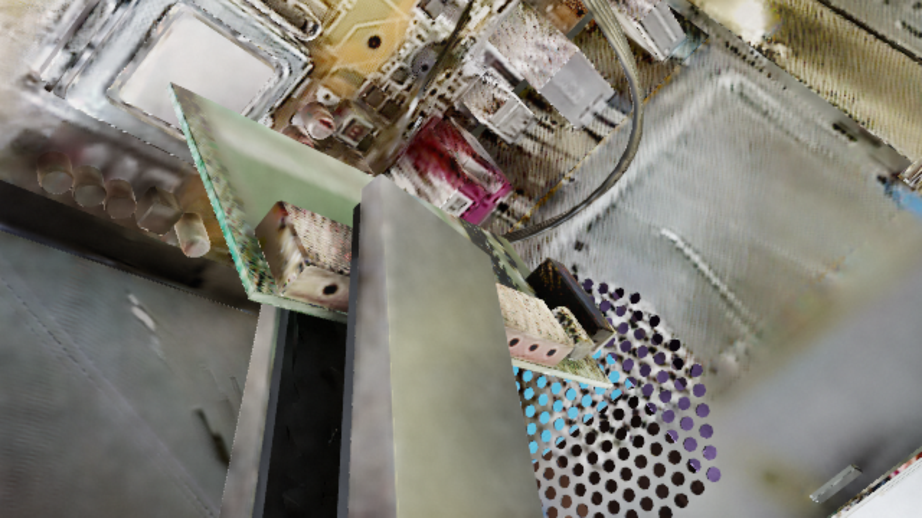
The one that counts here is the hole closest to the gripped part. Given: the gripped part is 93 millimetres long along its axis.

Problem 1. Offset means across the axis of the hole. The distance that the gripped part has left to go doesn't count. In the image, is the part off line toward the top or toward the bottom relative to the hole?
Toward the bottom
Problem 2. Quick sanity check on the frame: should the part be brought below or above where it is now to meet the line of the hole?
Above
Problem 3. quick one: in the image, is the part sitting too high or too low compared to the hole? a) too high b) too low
b
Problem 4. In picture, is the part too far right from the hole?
Yes
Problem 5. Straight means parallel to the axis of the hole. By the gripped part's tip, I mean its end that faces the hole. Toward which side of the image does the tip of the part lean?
Right
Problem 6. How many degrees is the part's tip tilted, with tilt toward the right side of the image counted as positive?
3°
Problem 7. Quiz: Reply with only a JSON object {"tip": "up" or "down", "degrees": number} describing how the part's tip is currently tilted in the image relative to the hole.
{"tip": "up", "degrees": 3}
